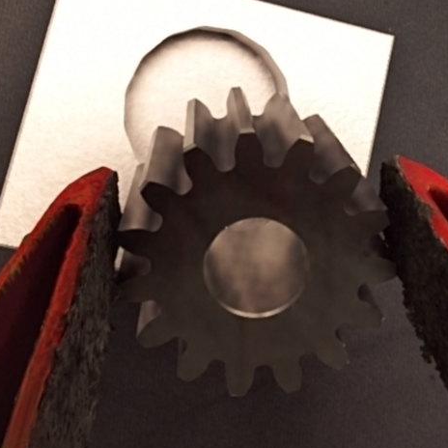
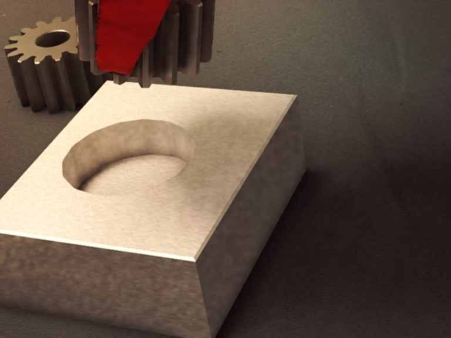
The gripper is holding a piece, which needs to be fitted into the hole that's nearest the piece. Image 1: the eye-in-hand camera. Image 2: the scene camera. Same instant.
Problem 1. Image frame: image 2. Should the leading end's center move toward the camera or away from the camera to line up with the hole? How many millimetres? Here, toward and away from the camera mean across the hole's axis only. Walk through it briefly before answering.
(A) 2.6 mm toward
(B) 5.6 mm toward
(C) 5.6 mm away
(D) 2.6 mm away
Leading end at [144, 47], hole at [128, 155]
Gap along the axis ≈ 39.1 mm
Pushed straight in, it lands at [166, 151]
Its miss has a component of 4.1 px toward the camera
Scale that way ≈ 1.6 px/mm
Offset = 4.1 / 1.6 = 2.6 mm
=> D
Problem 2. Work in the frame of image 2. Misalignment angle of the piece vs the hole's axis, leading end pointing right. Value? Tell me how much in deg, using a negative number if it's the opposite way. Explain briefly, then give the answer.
Leading end at [144, 47]
10 mm back along its center line: [145, 20]
If it were straight, that would be at [138, 18]
The difference has a component of 5.6 px right
At about 3.28 px/mm, that's 5.6 / 3.28 = 1.7 mm
Its rear end leans asin(1.7 / 10) = 10° that way, so its leading end points left
=> -10
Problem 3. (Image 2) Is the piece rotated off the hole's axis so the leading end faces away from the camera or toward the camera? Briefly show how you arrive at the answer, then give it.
Leading end at [144, 47]
10 mm back along its center line: [145, 20]
If it were straight, that would be at [138, 18]
The difference has a component of 2.4 px toward the camera
At about 1.4 px/mm, that's 2.4 / 1.4 = 1.7 mm
Its rear end leans asin(1.7 / 10) = 10° that way, so its leading end points away from the camera
=> Away
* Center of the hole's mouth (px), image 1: [209, 110]
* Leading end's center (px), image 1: [243, 192]
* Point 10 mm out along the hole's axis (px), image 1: [214, 113]
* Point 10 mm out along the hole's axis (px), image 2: [122, 130]
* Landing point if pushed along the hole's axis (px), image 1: [215, 160]
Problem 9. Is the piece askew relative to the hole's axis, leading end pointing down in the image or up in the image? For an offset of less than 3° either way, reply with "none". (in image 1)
Up
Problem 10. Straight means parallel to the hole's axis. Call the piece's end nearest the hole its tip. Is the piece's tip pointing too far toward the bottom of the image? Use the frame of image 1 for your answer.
No
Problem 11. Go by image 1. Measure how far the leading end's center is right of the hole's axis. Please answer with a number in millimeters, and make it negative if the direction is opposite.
1.6
